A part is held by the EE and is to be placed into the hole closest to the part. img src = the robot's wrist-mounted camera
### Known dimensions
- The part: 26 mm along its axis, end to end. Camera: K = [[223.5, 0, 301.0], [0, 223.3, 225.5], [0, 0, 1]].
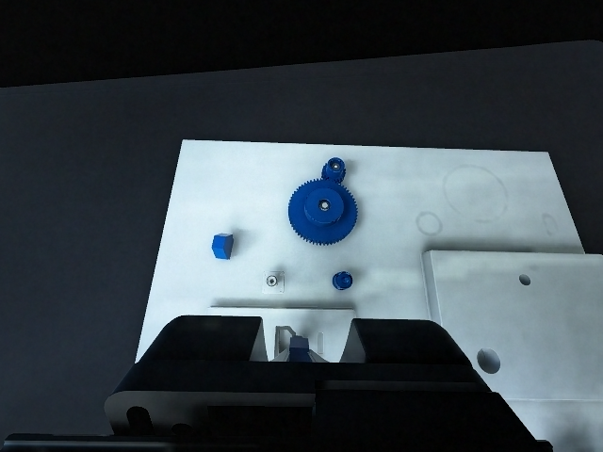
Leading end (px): (298, 347)
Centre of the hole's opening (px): (284, 343)
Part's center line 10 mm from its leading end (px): (298, 354)
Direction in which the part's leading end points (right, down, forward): [-0.02, 0.12, 0.99]
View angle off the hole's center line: 10°

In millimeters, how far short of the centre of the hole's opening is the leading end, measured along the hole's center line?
Can't tell exactly from nearly end-on: about 0 to 20 mm. A look from the side would help.
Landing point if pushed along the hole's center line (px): (298, 345)
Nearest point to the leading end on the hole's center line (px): (284, 345)

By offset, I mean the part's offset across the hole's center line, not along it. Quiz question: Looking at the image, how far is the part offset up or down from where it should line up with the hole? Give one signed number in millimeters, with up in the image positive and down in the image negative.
-1.6 mm

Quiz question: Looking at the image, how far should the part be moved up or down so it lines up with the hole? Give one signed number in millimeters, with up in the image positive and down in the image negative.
+1.6 mm

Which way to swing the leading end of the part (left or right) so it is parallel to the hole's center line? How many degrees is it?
0°

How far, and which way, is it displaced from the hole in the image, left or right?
10.0 mm right

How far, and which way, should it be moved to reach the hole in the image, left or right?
10.0 mm left

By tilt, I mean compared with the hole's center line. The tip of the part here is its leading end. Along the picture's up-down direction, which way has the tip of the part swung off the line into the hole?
Upward

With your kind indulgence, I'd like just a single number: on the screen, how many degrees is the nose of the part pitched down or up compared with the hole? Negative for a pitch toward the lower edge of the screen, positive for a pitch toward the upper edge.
+10°
